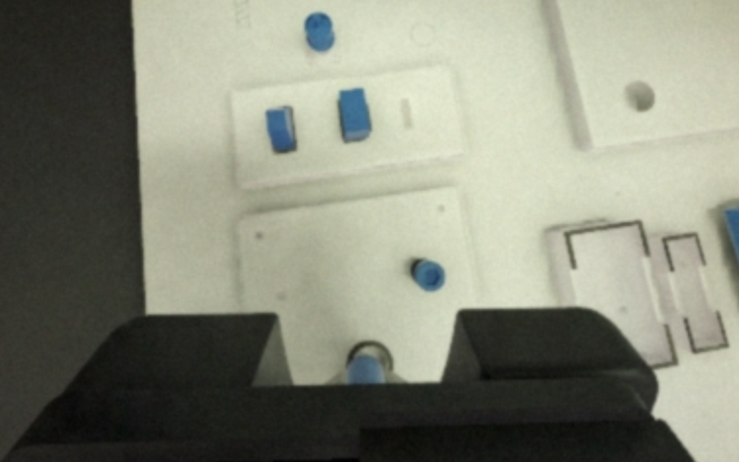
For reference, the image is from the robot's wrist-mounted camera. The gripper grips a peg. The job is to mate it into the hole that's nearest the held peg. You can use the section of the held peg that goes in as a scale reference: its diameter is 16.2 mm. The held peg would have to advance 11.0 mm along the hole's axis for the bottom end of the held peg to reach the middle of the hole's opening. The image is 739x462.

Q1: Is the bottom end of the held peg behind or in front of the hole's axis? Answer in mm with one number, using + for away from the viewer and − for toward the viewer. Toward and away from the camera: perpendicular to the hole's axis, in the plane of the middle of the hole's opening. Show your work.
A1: Leading end at (364, 374), hole at (370, 365)
Gap along the axis ≈ 11.0 mm
Pushed straight in, it lands at (364, 365)
Its miss has a component of 0.9 px toward the viewer
Scale that way ≈ 2.33 px/mm
Offset = 0.9 / 2.33 = 0.4 mm
=> -0.4
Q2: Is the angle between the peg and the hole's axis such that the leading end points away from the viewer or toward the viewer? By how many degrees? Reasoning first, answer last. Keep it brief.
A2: If it were straight, the peg would be seen about 19° from end-on
It's seen about 19° from end-on
Its back end leans 19 - 19 = 0°
=> 0 deg
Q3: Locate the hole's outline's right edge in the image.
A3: (388, 364)
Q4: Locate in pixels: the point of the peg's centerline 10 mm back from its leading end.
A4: (364, 382)
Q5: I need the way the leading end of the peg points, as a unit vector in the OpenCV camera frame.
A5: [-0.04, 0.18, 0.98]
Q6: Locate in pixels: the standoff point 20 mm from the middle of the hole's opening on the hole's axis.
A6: (371, 382)
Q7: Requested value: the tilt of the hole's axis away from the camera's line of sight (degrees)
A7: 18
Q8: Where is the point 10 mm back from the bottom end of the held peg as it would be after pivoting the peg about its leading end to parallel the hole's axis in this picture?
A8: (364, 382)
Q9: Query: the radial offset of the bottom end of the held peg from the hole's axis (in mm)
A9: 2.6
